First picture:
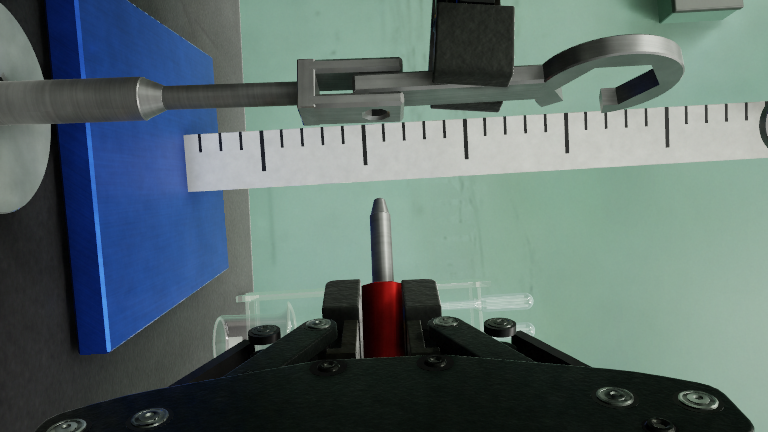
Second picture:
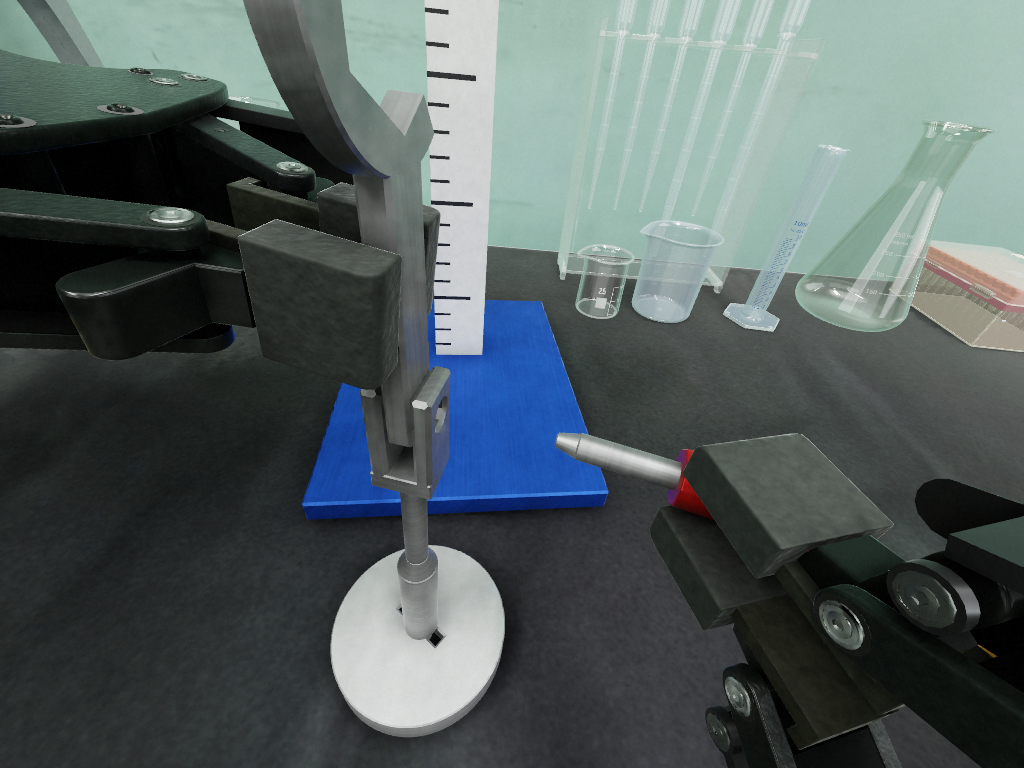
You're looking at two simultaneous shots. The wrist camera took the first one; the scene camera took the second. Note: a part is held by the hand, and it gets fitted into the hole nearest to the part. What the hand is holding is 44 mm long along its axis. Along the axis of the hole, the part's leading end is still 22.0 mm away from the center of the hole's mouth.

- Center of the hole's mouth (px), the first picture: (376, 114)
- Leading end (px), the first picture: (379, 199)
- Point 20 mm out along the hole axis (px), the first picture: (378, 191)
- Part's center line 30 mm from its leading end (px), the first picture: (385, 322)
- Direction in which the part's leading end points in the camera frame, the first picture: [-0.04, -0.94, 0.35]
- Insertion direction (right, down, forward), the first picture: [-0.03, -0.97, 0.25]
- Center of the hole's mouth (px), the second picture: (440, 413)
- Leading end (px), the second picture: (555, 439)
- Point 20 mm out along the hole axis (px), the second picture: (544, 438)
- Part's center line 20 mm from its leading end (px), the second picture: (666, 473)
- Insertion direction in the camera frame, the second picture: [-0.97, -0.22, 0.10]
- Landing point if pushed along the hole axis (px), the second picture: (441, 412)
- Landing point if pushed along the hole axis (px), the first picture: (376, 114)

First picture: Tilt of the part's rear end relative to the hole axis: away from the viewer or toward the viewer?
Toward

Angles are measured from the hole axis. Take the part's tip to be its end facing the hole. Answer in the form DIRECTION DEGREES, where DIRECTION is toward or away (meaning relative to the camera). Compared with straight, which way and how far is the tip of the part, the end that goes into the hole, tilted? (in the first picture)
away 6

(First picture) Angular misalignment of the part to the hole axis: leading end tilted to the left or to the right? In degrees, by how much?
Left, 1 degree

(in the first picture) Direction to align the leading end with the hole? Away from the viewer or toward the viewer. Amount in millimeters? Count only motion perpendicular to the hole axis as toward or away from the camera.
Toward, 0.3 mm
